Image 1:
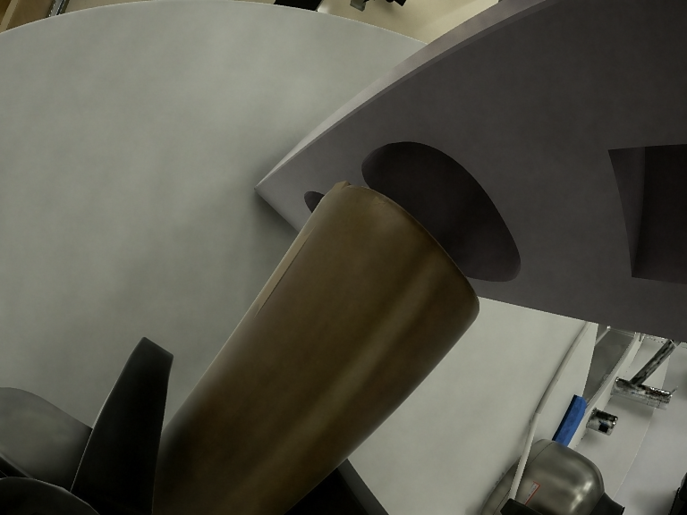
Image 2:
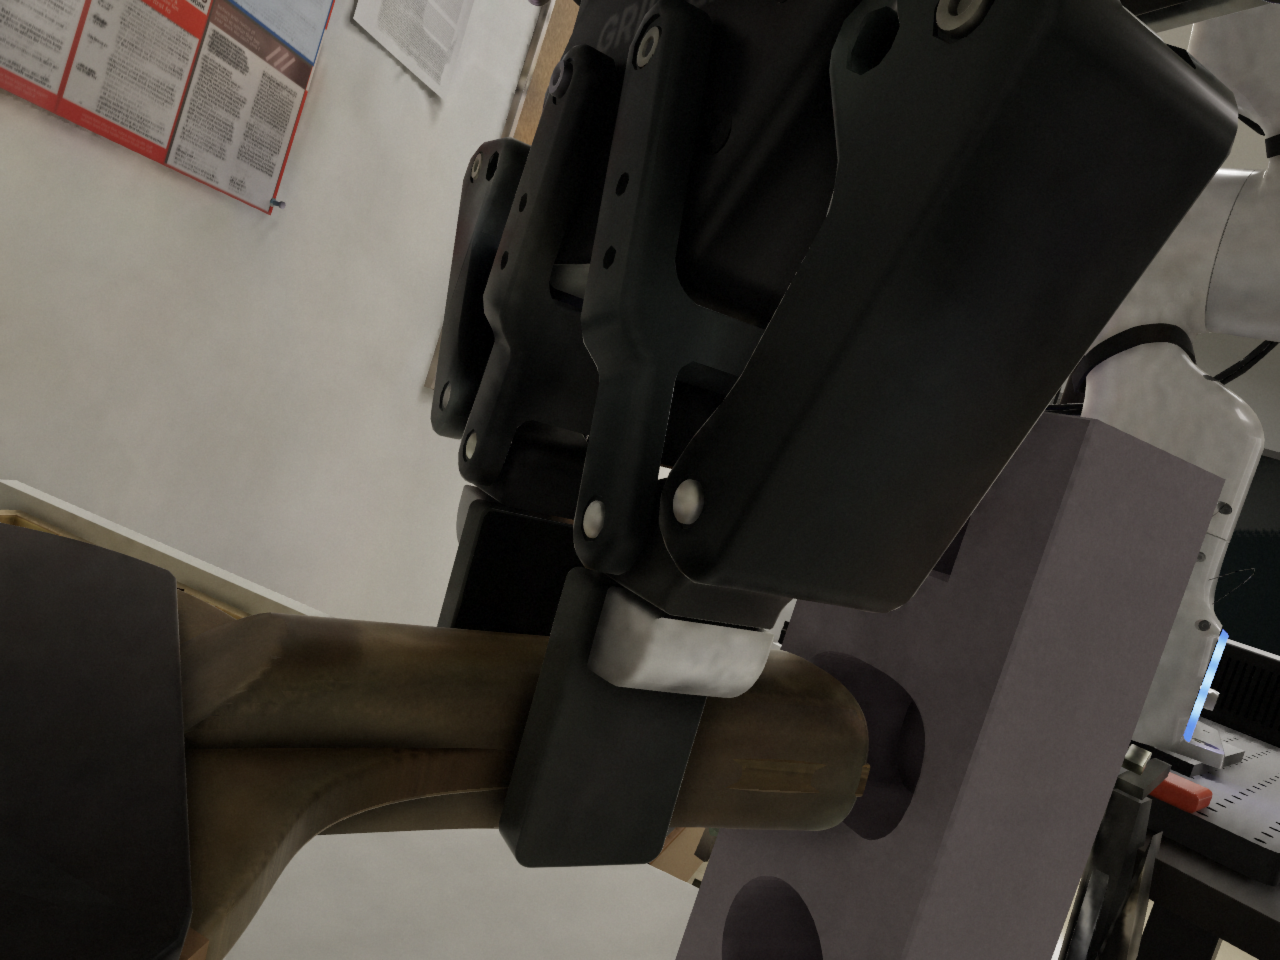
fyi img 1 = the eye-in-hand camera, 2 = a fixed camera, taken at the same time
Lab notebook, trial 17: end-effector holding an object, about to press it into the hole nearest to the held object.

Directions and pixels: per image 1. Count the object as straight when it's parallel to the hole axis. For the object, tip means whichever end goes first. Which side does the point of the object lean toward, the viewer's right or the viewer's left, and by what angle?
The viewer's right, 2°
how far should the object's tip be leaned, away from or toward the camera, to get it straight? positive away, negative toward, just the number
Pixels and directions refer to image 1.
+5°
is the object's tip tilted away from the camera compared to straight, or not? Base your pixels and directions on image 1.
no
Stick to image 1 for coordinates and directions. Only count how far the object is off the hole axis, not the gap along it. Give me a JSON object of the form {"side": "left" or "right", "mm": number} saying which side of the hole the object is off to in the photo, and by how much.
{"side": "left", "mm": 1.9}
